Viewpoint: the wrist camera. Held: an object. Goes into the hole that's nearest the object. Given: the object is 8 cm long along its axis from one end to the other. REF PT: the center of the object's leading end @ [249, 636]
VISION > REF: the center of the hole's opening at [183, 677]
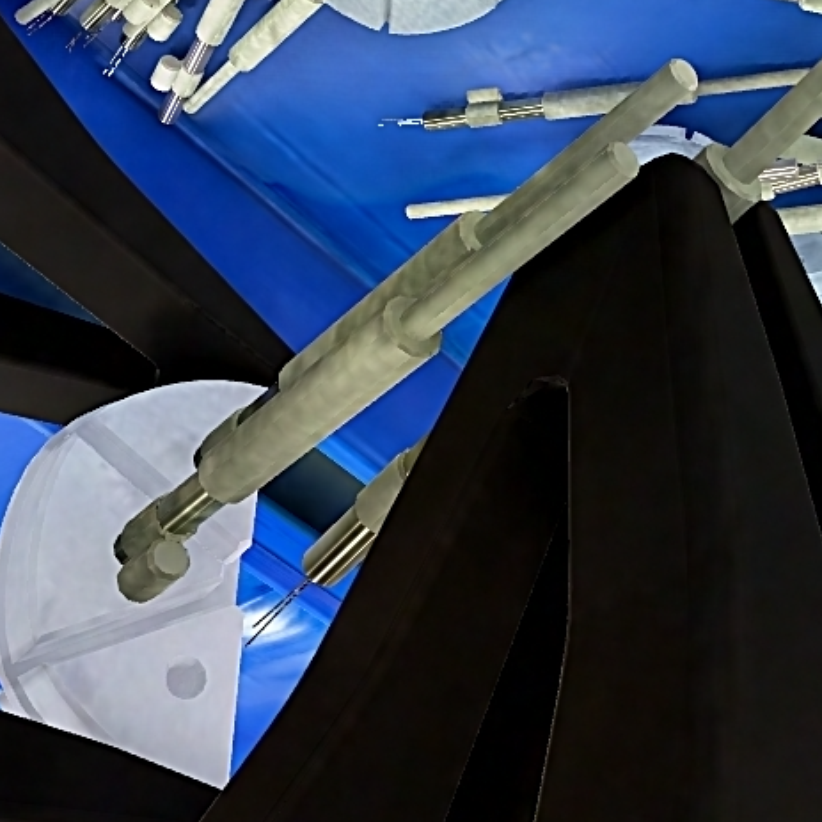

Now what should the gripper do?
Swing the object's tail end 8° toward the bottom of the picture and 6° to the near side, pivoting on its leading end. Shift the object 2.6 mm to the near side. Then guide it straight in.
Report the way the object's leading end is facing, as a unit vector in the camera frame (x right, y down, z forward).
[-0.65, 0.59, 0.49]
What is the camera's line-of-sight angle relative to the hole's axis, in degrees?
30
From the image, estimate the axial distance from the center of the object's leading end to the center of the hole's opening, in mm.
7.2
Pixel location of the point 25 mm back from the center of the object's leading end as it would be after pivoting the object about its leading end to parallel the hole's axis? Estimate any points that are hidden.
[423, 527]
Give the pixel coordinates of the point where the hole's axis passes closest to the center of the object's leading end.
[225, 651]
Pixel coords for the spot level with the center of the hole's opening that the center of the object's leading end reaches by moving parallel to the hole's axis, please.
[208, 662]
